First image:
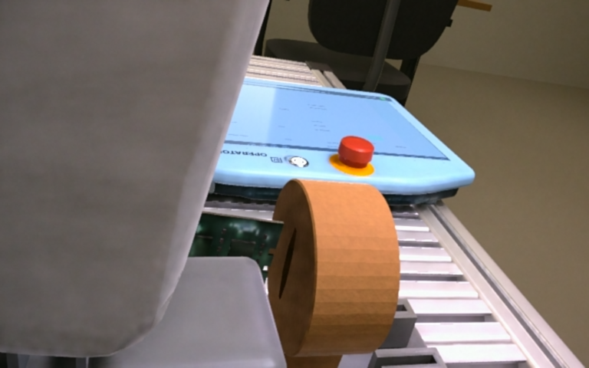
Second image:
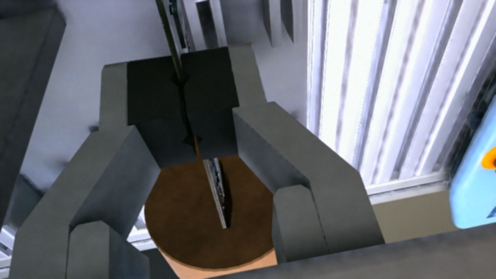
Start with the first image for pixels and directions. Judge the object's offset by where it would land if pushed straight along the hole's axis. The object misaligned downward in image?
No
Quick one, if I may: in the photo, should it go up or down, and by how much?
Down, 3.1 mm
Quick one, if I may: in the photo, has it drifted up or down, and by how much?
Up, 3.1 mm
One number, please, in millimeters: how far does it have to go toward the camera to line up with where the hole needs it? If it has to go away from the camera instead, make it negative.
-3.0 mm
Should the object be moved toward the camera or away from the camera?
away from the camera
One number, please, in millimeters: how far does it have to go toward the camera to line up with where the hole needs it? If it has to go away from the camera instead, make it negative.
-3.0 mm
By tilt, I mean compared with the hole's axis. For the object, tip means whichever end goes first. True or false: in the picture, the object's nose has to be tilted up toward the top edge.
True
